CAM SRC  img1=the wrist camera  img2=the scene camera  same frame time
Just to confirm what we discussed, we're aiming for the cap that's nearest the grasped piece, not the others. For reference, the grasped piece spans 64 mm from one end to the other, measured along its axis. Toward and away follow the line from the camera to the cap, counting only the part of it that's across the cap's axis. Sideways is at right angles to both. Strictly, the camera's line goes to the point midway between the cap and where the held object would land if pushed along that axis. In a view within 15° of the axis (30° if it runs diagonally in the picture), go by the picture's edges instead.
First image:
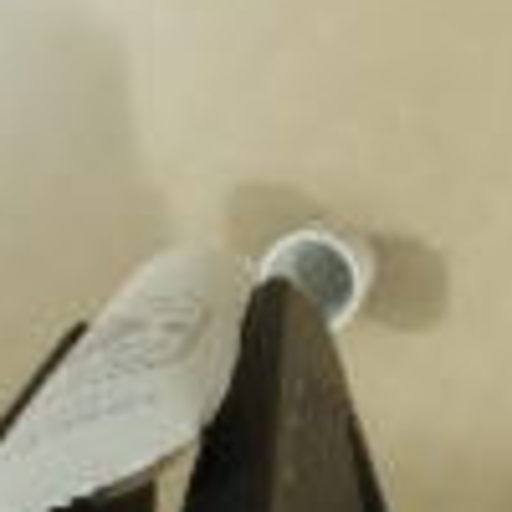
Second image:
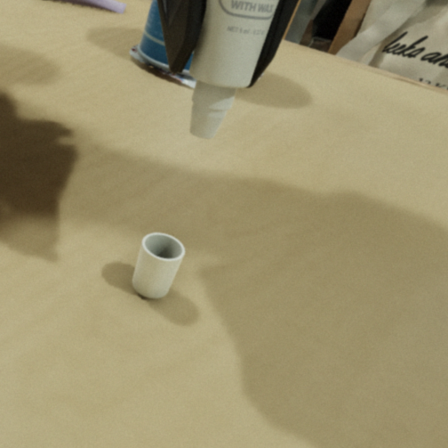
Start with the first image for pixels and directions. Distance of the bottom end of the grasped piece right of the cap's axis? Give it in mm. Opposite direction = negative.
0

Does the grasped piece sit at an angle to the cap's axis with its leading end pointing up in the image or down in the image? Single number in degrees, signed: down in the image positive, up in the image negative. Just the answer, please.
-5.5

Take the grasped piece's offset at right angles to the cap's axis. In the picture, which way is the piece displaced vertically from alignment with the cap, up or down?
Up

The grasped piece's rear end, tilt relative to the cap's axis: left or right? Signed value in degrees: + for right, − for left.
1.3

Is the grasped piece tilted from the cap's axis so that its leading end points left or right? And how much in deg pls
left, 1.3°

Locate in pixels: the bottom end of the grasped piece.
[235, 282]

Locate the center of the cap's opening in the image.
[309, 283]

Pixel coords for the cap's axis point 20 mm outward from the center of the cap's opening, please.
[281, 306]

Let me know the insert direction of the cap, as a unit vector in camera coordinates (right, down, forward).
[0.21, -0.04, 0.98]

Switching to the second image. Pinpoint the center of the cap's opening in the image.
[163, 246]

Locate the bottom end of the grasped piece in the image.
[201, 135]

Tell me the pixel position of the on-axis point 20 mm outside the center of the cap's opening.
[179, 198]

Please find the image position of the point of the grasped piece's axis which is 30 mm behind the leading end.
[235, 19]

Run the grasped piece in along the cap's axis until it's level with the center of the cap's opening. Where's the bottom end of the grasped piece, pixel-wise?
[160, 258]

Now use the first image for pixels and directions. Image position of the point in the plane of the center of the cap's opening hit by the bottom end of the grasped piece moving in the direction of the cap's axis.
[309, 234]

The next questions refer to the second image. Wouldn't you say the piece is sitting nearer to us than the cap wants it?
Yes
